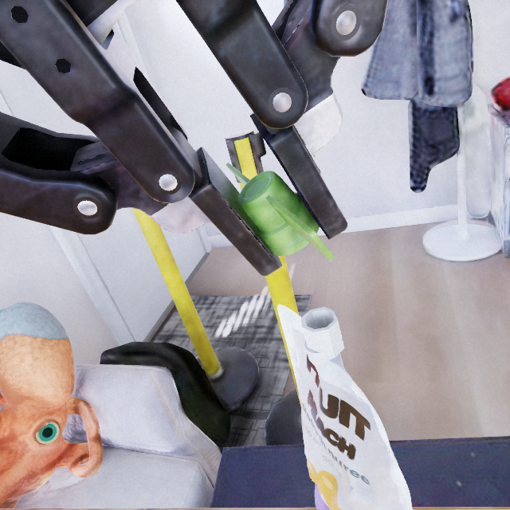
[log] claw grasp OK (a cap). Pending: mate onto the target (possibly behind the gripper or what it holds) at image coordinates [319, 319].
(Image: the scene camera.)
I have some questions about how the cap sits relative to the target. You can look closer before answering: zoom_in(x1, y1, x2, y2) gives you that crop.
zoom_in(140, 70, 440, 370)
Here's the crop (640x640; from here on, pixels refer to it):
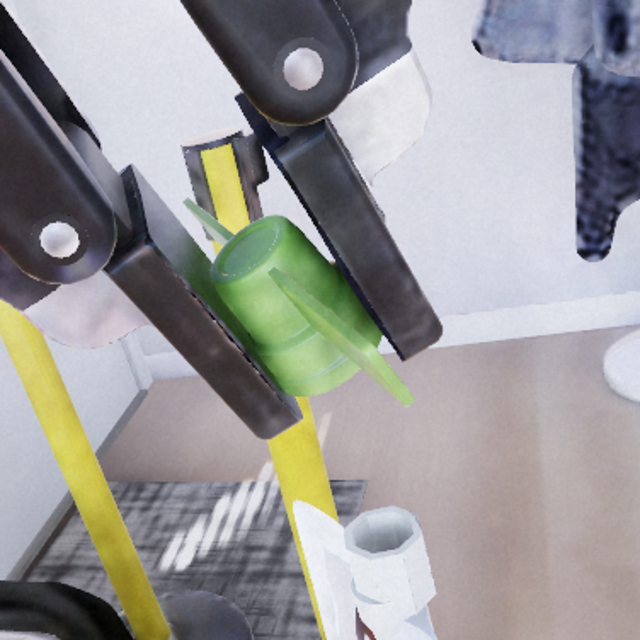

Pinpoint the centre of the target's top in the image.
(382, 531)

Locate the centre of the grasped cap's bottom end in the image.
(330, 347)

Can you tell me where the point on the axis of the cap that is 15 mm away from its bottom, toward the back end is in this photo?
(268, 275)

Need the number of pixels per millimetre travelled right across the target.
6.6

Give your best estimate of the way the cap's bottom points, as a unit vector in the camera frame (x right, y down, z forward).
[0.60, 0.61, 0.52]

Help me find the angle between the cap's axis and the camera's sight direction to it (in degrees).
57

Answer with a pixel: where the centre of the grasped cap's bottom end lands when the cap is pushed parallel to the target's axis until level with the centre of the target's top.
(373, 516)

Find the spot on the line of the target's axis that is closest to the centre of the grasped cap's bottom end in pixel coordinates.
(339, 359)

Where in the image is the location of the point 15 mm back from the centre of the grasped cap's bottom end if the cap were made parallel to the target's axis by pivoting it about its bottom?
(305, 249)

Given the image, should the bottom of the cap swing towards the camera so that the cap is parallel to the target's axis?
yes

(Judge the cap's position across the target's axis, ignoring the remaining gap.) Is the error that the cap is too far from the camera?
Yes

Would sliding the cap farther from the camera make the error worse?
Yes
